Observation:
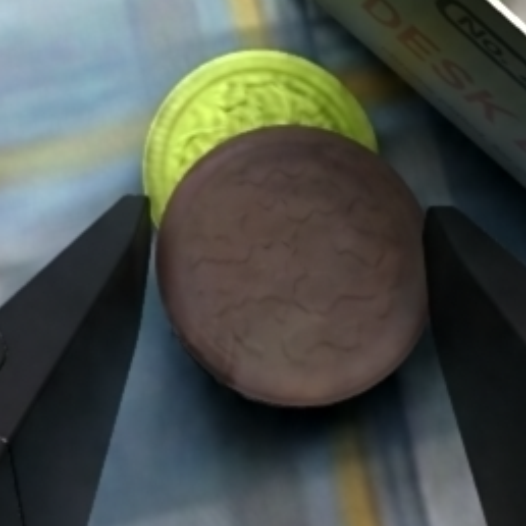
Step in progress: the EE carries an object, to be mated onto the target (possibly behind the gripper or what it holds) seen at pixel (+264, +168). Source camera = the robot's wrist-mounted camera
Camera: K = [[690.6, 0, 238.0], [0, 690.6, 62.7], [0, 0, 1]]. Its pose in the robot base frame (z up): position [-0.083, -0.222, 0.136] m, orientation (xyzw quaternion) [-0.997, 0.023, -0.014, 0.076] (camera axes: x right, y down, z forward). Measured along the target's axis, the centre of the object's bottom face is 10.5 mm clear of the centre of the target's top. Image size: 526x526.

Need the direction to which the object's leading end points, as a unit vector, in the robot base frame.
[0.01, -0.37, -0.93]
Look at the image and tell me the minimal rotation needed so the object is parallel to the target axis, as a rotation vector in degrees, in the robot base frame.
[22, 1, 0]
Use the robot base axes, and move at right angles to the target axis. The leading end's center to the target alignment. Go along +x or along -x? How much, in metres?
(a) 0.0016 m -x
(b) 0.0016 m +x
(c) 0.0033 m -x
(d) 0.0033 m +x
c
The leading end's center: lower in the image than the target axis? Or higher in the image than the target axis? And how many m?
Lower, 0.0152 m
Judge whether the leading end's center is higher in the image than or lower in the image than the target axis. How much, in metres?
Lower, 0.0152 m
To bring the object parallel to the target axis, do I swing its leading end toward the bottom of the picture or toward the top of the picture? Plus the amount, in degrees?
Up, 22°
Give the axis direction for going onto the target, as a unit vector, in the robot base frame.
[0.00, 0.00, -1.00]
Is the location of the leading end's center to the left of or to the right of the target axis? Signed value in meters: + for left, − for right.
-0.0041
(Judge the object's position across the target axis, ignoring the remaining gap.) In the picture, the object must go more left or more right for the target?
More left
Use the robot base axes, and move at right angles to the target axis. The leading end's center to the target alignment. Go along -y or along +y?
+y
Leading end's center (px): (292, 260)
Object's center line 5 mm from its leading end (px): (294, 252)
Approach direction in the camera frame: [-0.02, 0.15, 0.99]
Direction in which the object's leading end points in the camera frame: [0.01, 0.51, 0.86]
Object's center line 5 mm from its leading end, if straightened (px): (295, 264)
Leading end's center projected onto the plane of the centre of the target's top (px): (286, 252)
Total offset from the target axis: 0.0157 m
